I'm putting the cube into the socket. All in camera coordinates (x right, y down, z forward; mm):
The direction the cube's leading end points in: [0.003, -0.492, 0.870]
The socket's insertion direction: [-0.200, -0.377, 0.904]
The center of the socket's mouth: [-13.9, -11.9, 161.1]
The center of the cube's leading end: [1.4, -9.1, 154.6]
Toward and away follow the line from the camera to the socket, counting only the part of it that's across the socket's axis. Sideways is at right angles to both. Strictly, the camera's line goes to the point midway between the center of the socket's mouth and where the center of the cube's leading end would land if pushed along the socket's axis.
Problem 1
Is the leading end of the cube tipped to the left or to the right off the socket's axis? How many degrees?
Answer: right, 13 deg
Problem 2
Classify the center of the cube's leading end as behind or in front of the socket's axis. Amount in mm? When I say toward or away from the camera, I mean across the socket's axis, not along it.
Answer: behind, 5.8 mm
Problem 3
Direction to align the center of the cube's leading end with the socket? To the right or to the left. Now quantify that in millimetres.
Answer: left, 12.3 mm
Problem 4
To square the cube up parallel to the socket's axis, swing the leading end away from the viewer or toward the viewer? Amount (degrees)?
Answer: away, 1 deg
